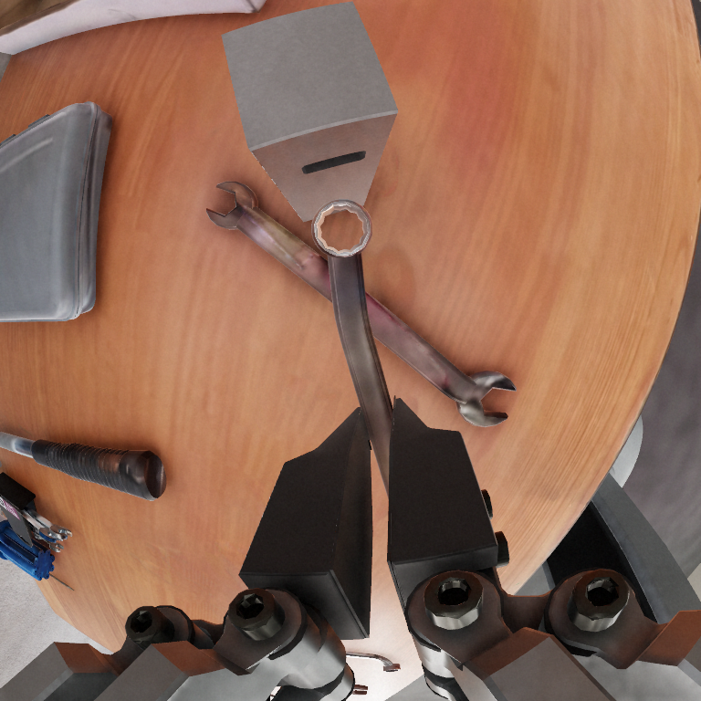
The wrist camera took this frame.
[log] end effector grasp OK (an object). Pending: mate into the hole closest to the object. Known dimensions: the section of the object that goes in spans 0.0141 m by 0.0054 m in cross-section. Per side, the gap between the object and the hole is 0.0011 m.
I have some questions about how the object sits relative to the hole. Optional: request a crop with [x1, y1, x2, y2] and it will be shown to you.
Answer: [140, 90, 480, 430]
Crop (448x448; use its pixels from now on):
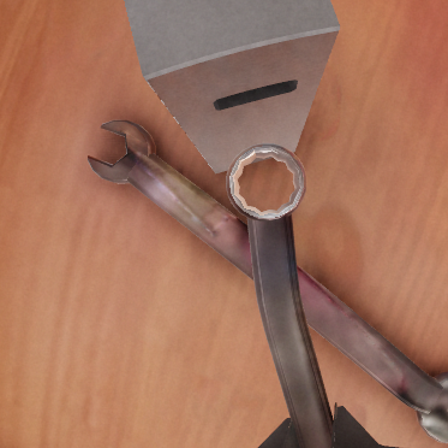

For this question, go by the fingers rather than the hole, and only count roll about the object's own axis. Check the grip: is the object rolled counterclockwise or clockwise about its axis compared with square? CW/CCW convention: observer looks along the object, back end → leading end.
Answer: Clockwise

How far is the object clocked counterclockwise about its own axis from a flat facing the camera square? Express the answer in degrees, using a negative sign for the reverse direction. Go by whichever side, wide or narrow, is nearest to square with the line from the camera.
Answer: -2

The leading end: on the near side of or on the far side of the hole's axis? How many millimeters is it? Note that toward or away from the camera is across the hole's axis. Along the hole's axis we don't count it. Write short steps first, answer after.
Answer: Leading end at (255, 145), hole at (255, 94)
Gap along the axis ≈ 10.9 mm
Pushed straight in, it lands at (239, 91)
Its miss has a component of 7.5 px to the near side
Scale that way ≈ 1.65 px/mm
Offset = 7.5 / 1.65 = 4.5 mm
Final answer: 4.5 mm to the near side
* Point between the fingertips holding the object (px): (315, 413)
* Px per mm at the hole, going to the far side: 1.6
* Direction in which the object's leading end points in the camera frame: [-0.27, -0.94, -0.23]
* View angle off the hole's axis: 72°
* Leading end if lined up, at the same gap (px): (271, 146)
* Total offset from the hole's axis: 5.3 mm
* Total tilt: 0°
